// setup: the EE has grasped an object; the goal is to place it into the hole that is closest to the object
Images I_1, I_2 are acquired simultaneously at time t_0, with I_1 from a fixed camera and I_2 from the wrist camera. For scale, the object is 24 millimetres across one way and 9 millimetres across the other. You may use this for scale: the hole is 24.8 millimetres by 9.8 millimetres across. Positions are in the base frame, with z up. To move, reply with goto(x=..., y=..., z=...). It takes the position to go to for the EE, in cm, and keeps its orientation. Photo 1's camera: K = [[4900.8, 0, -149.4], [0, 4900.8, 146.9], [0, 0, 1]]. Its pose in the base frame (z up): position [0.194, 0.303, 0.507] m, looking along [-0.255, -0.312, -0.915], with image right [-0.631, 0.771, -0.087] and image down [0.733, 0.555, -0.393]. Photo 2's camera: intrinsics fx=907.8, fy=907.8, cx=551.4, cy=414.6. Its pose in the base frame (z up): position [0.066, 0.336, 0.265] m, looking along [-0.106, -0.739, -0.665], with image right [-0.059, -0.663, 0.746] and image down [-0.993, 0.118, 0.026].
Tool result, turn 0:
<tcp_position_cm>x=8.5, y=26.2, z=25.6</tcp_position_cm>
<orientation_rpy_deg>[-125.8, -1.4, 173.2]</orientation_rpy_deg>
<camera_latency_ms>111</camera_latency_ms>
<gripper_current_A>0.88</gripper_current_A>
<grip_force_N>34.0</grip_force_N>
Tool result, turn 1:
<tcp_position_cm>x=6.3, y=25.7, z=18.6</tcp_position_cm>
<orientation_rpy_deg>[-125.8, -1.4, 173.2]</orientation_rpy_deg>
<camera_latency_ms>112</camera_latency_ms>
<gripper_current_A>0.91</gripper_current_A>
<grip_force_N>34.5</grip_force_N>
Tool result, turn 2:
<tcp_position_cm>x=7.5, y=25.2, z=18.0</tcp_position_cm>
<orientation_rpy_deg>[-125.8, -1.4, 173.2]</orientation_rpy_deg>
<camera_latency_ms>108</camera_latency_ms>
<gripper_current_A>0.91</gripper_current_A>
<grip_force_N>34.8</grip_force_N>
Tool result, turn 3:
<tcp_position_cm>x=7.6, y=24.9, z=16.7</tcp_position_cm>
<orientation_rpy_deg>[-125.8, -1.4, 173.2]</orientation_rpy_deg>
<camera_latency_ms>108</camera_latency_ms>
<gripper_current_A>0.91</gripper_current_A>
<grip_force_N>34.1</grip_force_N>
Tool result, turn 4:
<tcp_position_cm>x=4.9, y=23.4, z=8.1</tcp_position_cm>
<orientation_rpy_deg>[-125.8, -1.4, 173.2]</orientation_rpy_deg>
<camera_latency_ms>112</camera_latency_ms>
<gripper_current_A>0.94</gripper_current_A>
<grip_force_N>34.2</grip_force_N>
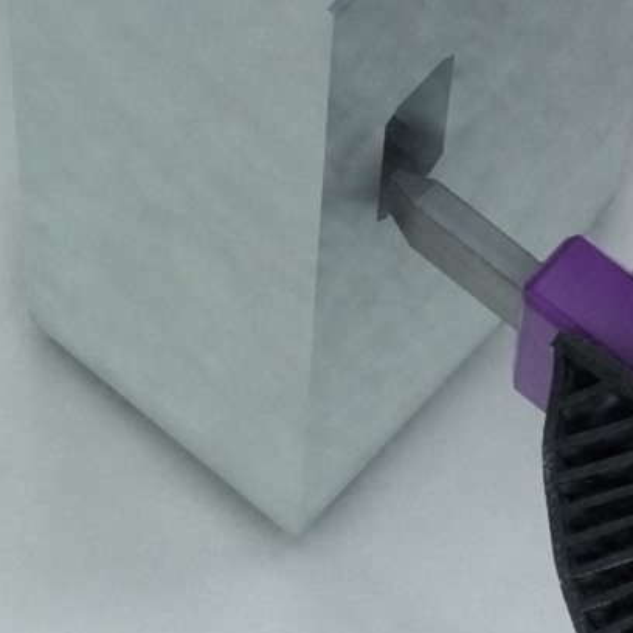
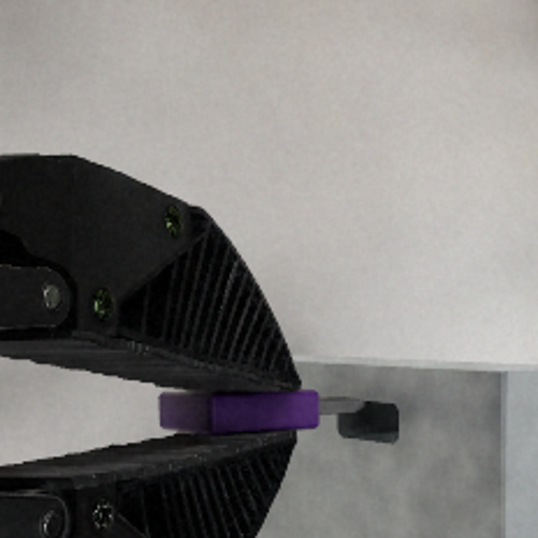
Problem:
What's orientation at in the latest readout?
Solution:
[-125.8, -1.4, 173.2]

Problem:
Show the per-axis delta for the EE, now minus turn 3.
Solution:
x=-2.7, y=-1.5, z=-8.6

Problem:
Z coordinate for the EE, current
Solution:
8.1

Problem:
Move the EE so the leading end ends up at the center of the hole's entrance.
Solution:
goto(x=4.5, y=23.4, z=8.4)
